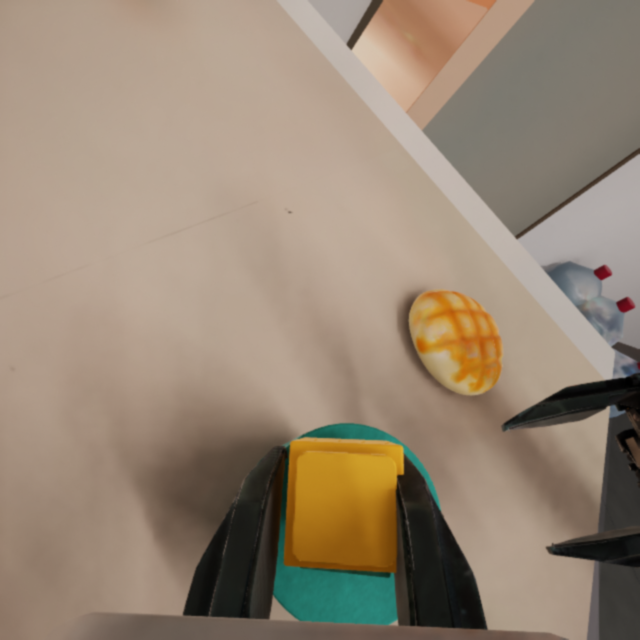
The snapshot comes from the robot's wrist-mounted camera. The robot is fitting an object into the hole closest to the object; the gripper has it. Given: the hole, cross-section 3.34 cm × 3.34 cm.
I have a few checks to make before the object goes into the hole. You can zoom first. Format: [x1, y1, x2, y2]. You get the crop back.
[210, 330, 510, 630]
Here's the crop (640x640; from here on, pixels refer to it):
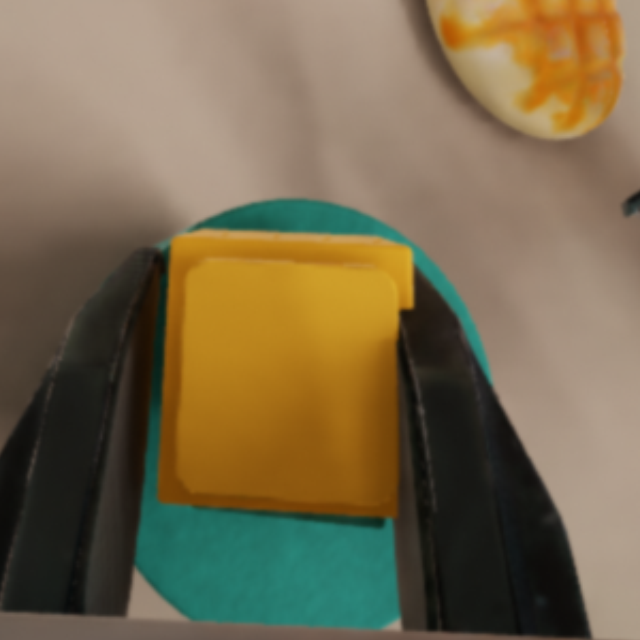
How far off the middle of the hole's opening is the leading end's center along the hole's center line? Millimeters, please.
Hard to tell when looking along the axis: about 0 to 17 mm. A look from the side would settle it.
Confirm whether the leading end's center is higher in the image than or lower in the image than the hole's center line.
Higher
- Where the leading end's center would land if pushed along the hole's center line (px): x=280, y=325
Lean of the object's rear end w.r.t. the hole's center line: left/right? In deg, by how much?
Left, 8°
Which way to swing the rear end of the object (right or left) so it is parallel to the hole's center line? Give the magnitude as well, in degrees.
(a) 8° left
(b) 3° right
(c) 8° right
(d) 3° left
c
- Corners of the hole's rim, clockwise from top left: x=214, y=297, x=397, y=319, x=384, y=529, x=189, y=507
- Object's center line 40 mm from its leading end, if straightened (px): x=333, y=362
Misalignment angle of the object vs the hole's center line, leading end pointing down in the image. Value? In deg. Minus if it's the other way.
-2
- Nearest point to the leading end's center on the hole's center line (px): x=305, y=419
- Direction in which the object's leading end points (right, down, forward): [0.06, 0.25, 0.97]
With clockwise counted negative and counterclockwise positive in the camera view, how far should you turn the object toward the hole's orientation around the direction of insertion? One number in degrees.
-5°
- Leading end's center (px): x=287, y=330
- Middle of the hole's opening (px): x=297, y=410
